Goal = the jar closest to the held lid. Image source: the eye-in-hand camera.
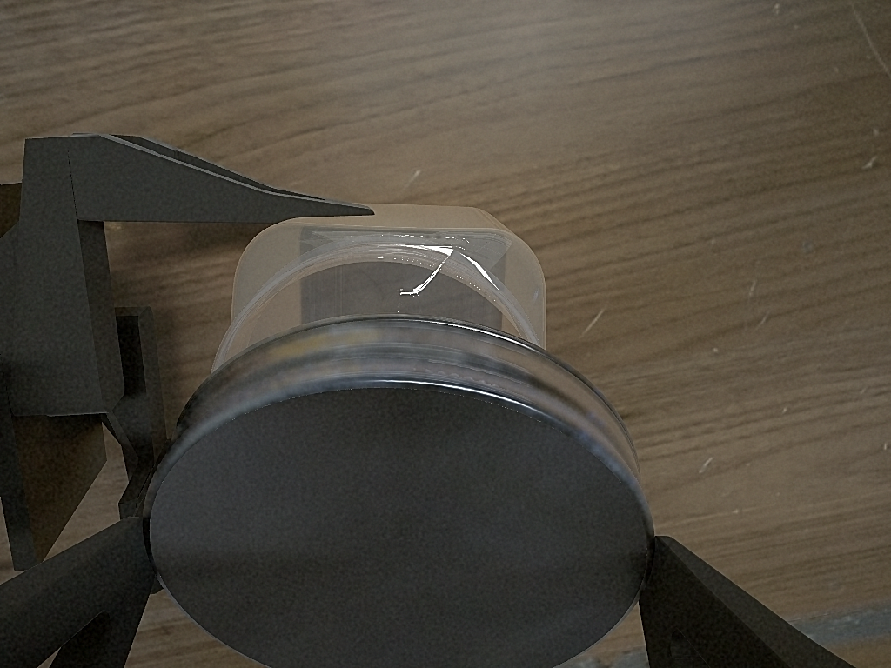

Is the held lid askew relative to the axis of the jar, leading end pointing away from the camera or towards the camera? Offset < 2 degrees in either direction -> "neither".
towards
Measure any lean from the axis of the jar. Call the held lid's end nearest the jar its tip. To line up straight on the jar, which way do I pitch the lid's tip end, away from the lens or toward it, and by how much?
Away from the lens, 20°
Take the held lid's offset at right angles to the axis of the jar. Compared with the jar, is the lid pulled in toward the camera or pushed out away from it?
Pushed out
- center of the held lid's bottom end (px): [405, 503]
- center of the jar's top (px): [381, 426]
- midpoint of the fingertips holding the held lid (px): [399, 553]
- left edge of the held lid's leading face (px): [171, 478]
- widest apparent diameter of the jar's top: 347 px
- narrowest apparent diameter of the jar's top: 319 px
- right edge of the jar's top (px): [551, 445]
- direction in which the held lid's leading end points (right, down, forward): [0.02, -0.57, 0.82]
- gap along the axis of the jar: 27.5 mm
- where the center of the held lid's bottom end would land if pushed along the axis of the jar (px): [409, 441]
